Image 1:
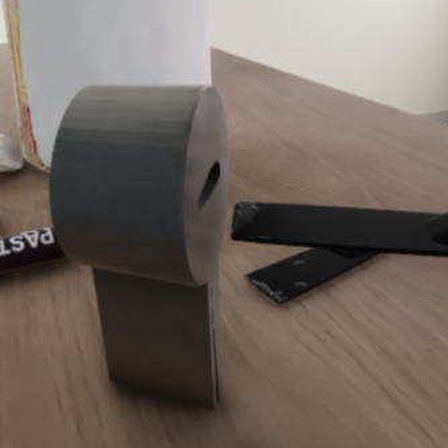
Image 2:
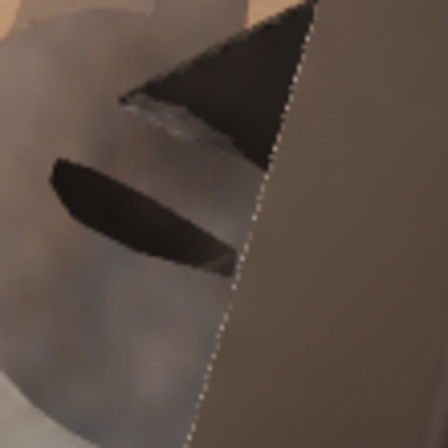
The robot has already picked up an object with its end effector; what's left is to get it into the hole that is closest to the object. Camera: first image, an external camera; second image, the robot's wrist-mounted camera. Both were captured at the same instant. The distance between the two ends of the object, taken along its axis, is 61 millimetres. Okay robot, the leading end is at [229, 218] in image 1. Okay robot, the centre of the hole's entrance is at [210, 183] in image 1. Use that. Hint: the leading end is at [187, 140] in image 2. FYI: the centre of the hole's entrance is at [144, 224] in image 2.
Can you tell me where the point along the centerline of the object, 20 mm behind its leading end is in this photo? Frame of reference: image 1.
[348, 225]
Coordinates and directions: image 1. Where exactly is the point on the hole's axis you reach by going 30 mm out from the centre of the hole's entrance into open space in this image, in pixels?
[393, 199]
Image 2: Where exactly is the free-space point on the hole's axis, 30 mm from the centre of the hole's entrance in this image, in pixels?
[371, 104]
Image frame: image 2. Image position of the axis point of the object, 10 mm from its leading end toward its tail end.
[257, 108]
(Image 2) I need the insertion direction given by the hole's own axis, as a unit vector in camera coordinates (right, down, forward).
[-0.57, 0.43, 0.70]
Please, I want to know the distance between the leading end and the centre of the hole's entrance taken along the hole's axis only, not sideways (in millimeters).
3.5
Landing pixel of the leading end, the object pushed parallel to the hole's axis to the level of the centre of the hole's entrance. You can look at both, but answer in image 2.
[164, 153]
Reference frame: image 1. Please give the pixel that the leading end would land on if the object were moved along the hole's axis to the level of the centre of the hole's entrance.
[211, 215]
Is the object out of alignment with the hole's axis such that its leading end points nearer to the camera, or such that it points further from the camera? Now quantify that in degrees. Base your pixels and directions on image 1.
1.7° further
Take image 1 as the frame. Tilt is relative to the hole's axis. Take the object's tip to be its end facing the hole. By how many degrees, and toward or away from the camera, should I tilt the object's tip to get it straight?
1.7 degrees, toward the camera.
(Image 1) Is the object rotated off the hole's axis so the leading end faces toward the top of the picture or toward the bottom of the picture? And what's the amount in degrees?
3.3° down
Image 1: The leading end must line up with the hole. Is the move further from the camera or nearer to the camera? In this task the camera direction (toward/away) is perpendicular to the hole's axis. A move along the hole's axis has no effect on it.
nearer
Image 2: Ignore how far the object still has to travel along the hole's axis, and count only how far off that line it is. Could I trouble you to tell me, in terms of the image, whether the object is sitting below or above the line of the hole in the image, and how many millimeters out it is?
Above, 4.2 mm
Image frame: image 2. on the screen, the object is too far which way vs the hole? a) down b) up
b
